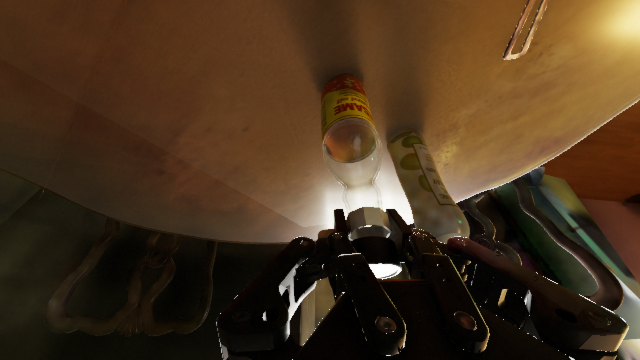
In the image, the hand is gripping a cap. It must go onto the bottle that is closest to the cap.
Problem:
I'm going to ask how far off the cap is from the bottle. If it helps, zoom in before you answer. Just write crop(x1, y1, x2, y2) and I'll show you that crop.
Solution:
crop(320, 200, 420, 300)
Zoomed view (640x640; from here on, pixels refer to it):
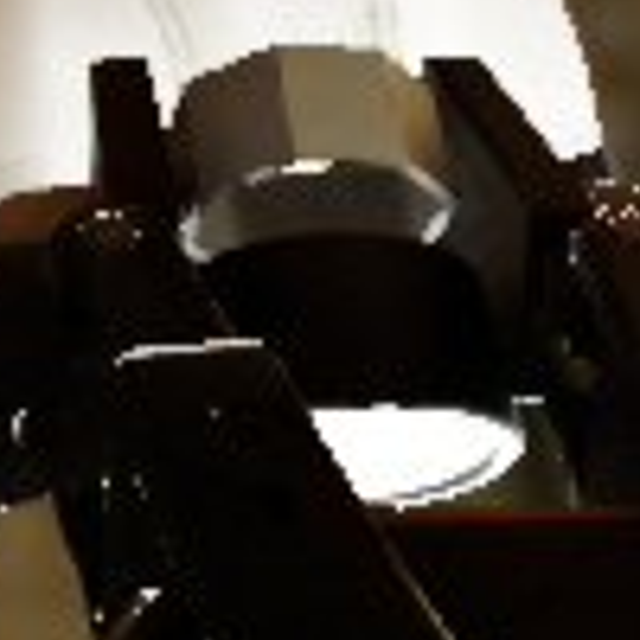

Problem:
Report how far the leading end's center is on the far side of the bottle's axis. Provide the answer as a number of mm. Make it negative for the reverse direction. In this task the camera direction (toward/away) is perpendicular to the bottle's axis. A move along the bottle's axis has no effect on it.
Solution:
3.7

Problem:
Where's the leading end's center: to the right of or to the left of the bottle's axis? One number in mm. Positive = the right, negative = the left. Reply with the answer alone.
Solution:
-1.9

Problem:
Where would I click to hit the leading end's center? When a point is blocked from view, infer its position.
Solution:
(311, 300)

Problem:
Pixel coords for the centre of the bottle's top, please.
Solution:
(316, 224)

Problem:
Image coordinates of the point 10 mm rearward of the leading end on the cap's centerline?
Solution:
(327, 395)

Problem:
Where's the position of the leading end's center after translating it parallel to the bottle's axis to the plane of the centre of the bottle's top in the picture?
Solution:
(301, 242)

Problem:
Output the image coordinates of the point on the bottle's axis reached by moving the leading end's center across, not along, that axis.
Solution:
(327, 283)
